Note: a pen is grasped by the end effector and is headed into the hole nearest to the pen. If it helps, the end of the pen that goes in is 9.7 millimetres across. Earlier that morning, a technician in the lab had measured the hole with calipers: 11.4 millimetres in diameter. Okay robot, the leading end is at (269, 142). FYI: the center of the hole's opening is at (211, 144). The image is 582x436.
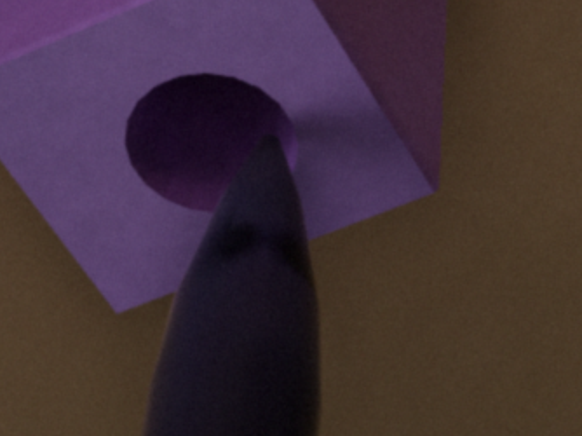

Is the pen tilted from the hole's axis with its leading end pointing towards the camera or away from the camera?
towards
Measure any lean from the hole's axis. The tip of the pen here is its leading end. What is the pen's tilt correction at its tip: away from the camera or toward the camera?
The tip needs 2° away from the camera.
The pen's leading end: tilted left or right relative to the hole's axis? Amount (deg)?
left, 1 deg
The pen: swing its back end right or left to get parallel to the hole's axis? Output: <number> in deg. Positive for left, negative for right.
1
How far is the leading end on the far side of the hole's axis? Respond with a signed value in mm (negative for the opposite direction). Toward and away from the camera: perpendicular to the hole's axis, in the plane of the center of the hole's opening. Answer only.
-2
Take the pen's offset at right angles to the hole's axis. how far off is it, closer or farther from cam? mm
closer, 2 mm
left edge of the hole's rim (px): (125, 129)
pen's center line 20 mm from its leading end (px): (239, 368)
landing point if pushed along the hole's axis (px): (272, 127)
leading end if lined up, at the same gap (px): (208, 160)
